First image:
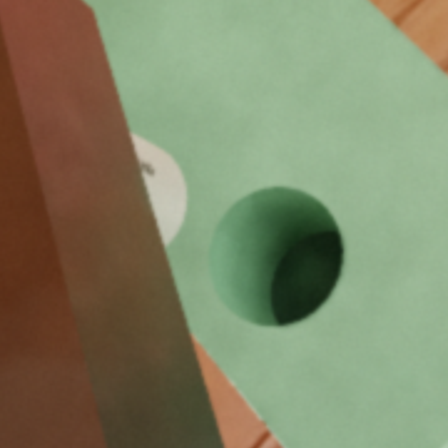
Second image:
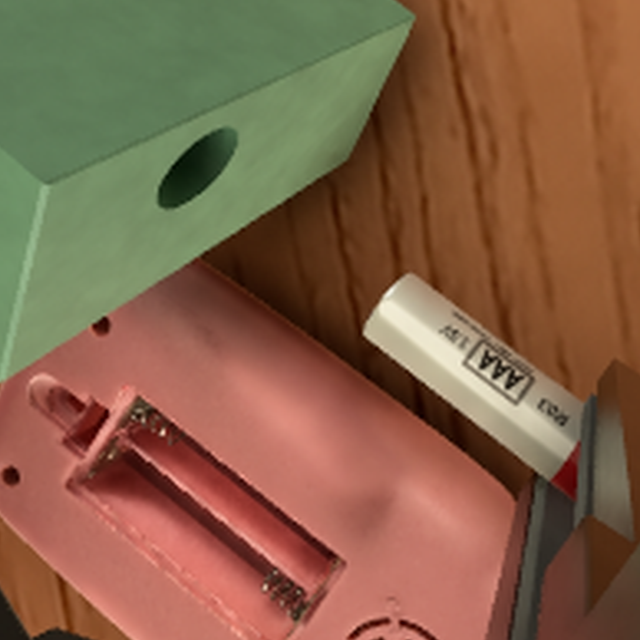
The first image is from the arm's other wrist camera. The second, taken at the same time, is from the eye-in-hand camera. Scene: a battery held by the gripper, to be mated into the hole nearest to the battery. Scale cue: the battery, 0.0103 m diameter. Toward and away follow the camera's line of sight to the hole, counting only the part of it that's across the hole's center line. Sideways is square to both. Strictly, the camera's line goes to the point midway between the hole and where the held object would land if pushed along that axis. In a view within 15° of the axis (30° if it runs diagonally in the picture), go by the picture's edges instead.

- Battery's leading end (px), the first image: [133, 202]
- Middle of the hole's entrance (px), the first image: [274, 255]
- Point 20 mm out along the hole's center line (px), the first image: [211, 213]
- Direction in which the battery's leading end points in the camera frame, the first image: [0.37, 0.29, 0.89]
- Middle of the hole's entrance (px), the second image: [199, 168]
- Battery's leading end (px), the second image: [387, 302]
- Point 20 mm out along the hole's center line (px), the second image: [304, 253]
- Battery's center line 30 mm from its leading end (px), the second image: [566, 441]
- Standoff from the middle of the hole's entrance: 33.8 mm
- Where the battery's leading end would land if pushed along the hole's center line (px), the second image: [203, 154]
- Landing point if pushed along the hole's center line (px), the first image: [255, 276]
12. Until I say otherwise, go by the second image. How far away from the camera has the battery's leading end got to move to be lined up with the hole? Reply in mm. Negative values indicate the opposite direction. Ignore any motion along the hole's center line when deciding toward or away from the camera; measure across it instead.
2.3
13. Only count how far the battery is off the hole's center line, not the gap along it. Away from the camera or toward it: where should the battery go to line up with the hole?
Away from it
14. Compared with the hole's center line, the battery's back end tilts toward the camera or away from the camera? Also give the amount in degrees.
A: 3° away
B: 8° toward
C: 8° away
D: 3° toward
D
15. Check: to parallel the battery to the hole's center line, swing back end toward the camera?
No
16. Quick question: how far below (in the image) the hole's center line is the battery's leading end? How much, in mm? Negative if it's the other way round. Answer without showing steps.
-1.9
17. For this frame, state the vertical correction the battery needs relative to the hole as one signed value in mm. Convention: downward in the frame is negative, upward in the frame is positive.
-1.9 mm
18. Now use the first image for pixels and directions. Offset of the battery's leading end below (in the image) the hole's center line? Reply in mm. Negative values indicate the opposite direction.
2.0
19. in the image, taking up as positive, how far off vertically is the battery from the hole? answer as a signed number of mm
-2.0 mm
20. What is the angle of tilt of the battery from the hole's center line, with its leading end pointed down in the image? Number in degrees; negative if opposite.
-3
